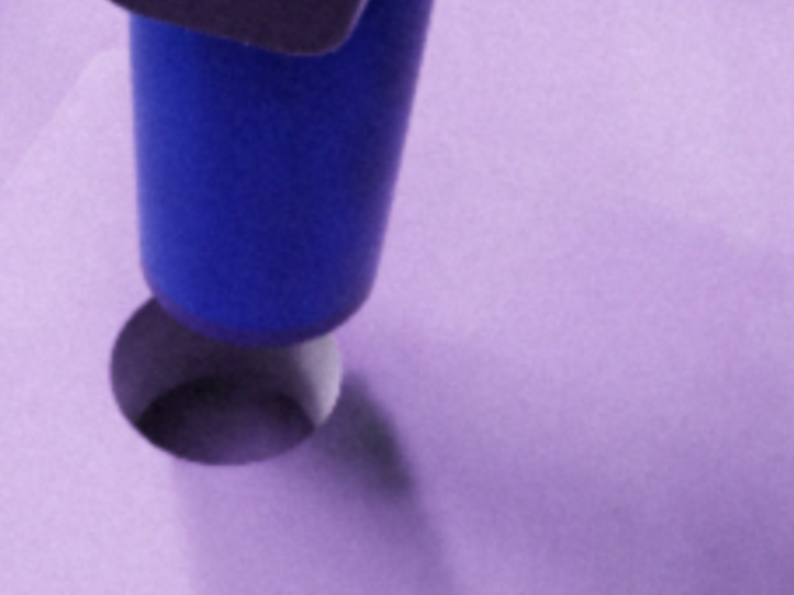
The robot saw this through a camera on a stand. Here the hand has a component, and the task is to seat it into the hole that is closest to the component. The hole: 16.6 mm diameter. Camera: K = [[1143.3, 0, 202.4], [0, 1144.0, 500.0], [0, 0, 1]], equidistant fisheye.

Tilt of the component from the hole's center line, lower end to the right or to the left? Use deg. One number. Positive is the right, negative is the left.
-1
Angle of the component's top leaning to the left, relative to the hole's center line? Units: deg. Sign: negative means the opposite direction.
-1
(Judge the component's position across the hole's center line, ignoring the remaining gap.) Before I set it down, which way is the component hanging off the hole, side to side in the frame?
Right
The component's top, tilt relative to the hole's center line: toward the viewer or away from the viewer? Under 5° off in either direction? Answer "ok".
ok
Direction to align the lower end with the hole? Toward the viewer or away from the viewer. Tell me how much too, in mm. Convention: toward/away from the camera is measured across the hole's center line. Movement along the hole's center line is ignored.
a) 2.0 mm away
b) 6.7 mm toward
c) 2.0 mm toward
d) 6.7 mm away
c
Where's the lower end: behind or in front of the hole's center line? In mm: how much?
behind, 2.0 mm
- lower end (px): (258, 254)
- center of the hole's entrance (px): (225, 365)
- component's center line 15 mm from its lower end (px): (271, 87)
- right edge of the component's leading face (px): (378, 261)
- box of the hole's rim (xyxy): [111, 277, 340, 463]
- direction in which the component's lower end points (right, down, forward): [-0.01, 0.47, 0.88]
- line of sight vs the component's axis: 40°
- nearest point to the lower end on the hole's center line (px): (226, 277)
